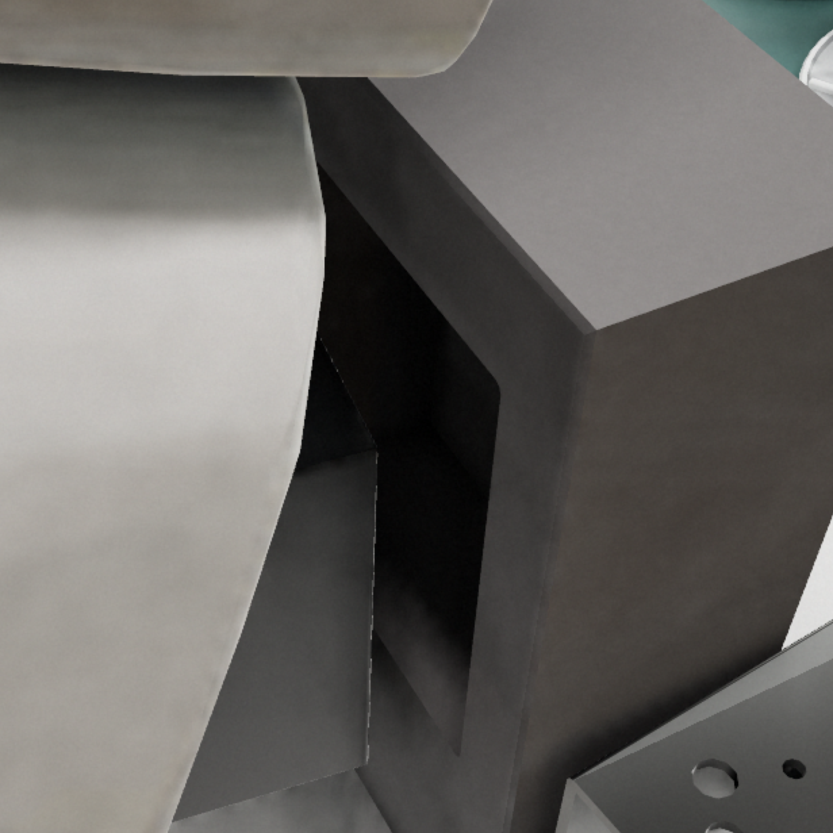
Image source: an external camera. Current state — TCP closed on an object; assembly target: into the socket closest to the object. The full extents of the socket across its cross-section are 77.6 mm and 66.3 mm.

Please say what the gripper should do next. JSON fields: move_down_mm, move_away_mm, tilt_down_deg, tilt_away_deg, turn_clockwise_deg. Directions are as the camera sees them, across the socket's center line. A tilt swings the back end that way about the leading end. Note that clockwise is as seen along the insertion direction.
{"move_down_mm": -2.0, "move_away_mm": -17.5, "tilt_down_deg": 5, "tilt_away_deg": -4, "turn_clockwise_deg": 0}
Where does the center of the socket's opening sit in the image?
(364, 443)
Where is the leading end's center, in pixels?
(305, 478)
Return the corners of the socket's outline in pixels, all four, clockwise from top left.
(257, 88), (501, 386), (459, 760), (277, 478)
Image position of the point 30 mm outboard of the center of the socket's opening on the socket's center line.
(173, 511)
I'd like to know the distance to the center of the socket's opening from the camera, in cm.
21.9 cm
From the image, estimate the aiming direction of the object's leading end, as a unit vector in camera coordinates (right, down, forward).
[0.94, -0.26, 0.20]
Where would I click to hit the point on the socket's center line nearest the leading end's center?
(332, 454)
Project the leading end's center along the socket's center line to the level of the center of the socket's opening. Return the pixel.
(334, 468)
